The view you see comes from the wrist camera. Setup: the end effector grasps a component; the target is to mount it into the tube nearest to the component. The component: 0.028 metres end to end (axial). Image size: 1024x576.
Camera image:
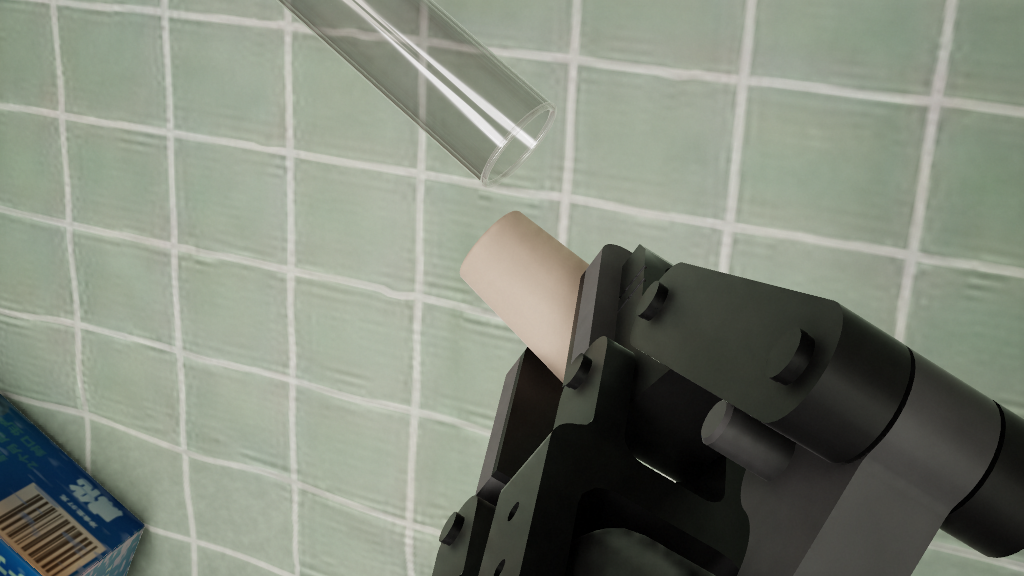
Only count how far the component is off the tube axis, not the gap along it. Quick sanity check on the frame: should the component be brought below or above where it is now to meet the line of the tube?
Above
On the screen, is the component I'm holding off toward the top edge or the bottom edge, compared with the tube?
bottom
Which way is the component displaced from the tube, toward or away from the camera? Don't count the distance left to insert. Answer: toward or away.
toward
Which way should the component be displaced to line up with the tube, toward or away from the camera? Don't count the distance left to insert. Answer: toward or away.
away
